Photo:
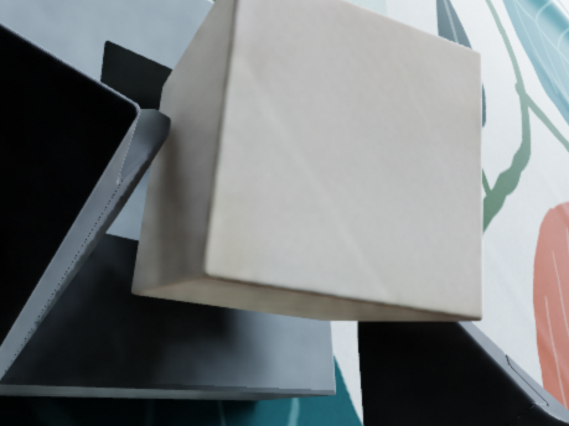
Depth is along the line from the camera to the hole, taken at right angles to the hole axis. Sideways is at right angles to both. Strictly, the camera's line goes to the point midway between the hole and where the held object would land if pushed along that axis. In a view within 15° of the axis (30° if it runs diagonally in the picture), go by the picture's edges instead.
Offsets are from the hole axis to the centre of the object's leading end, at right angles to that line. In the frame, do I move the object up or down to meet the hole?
up
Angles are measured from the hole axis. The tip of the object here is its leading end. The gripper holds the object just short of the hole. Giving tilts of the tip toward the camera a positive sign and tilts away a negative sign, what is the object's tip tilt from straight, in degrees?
-19°
